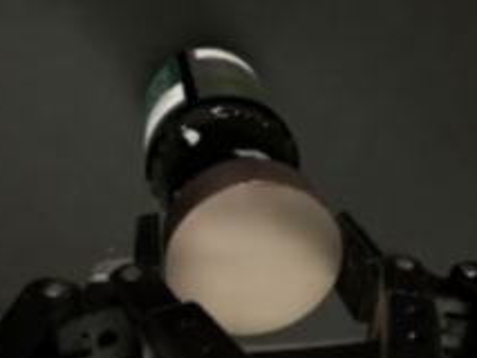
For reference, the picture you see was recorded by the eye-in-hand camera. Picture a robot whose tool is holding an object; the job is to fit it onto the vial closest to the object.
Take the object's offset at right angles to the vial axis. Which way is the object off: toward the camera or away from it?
Toward the camera, 3.2 mm.
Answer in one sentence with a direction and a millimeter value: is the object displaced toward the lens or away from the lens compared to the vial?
It is displaced 3.2 mm toward the lens.
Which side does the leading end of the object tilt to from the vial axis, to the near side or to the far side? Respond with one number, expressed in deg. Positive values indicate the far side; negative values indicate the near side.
+5
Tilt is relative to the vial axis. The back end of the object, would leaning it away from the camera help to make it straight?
Yes
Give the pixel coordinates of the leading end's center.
(246, 235)
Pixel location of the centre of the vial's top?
(233, 208)
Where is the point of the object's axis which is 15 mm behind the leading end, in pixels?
(254, 261)
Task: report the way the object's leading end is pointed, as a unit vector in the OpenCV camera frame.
[-0.03, -0.50, 0.86]
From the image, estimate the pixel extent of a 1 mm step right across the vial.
2.8
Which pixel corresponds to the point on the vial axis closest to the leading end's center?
(243, 244)
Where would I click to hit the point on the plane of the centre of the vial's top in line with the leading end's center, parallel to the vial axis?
(236, 200)
